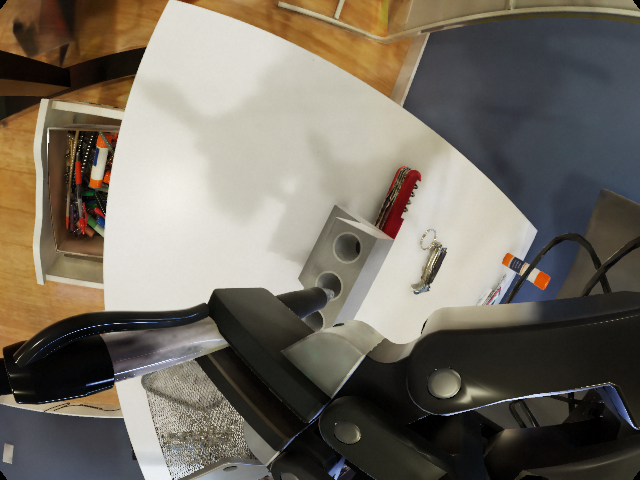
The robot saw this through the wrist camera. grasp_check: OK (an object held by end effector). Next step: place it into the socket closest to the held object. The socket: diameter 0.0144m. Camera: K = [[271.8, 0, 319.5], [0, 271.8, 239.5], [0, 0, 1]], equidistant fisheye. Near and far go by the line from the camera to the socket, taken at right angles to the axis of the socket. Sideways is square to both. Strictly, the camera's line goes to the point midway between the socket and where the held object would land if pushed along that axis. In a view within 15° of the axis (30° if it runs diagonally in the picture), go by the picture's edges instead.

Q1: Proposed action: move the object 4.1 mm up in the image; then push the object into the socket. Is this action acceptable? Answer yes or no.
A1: No. Tilt the object's back end 5° away from the camera, pivoting on its leading end. Then make that move, and slide it straight in.
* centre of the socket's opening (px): (328, 286)
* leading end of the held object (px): (330, 293)
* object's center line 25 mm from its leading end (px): (311, 300)
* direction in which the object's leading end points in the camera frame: [0.38, 0.06, 0.92]
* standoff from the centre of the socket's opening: 0.6 mm
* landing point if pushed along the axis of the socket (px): (331, 293)
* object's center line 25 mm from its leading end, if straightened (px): (307, 301)
